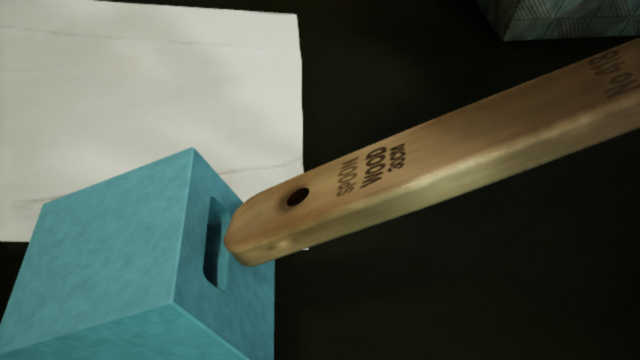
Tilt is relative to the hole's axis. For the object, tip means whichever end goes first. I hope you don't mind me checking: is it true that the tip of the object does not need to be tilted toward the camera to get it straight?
No

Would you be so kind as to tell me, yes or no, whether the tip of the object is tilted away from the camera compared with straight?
Yes

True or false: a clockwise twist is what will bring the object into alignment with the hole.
False

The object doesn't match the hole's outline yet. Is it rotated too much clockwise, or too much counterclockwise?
It's rotated too much clockwise.

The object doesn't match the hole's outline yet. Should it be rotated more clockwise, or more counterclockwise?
It should be rotated more counterclockwise.

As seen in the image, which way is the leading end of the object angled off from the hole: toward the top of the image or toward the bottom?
bottom
